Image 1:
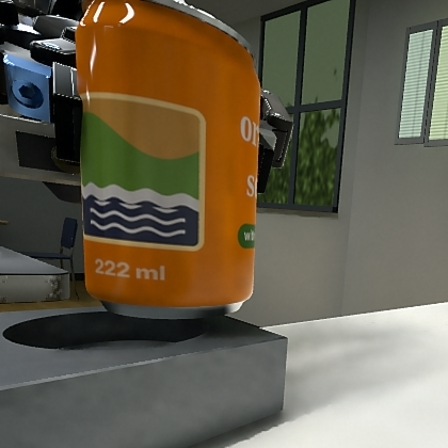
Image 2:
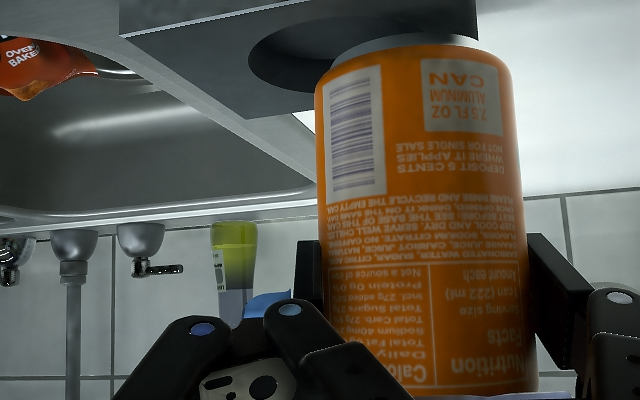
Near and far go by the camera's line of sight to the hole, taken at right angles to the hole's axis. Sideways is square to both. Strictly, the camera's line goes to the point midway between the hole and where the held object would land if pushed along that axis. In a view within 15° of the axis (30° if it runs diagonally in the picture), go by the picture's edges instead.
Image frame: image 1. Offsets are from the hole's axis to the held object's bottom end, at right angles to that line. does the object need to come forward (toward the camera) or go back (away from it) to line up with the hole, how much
forward, 10.1 mm
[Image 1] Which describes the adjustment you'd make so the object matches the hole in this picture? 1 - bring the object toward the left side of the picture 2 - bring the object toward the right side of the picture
1
